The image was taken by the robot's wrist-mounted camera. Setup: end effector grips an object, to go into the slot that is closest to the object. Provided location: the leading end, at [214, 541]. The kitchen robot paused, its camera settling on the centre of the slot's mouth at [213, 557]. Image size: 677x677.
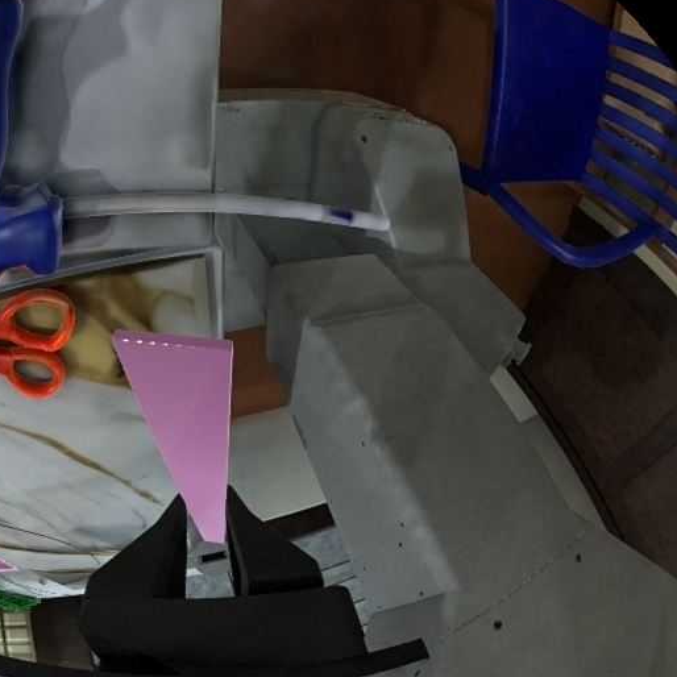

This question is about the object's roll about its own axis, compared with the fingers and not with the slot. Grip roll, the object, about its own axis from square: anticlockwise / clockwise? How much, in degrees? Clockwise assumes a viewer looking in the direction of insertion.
Clockwise, 11.7°

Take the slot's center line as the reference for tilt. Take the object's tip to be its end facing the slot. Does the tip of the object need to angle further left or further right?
Further left

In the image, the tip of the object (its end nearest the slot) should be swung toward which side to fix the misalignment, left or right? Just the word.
left

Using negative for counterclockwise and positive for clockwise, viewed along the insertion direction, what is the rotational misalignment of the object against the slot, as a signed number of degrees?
+21.4°

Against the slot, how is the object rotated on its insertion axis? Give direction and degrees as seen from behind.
Clockwise 21.4°

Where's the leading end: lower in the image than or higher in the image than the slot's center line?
Higher

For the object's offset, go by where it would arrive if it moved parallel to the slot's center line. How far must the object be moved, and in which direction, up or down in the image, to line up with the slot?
16.5 mm down

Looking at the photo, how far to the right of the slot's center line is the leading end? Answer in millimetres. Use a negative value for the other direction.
0.7

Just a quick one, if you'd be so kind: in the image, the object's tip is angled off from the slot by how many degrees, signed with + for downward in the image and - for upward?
+4.5°

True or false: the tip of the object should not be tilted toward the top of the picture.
False

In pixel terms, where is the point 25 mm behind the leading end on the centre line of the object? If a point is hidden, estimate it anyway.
[213, 538]

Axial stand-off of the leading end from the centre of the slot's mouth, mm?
Hard to tell when looking along the axis: probably 15 to 54 mm. A side view would settle it.

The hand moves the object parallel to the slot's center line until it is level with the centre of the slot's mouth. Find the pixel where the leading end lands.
[213, 541]

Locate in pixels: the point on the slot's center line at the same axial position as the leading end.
[213, 558]
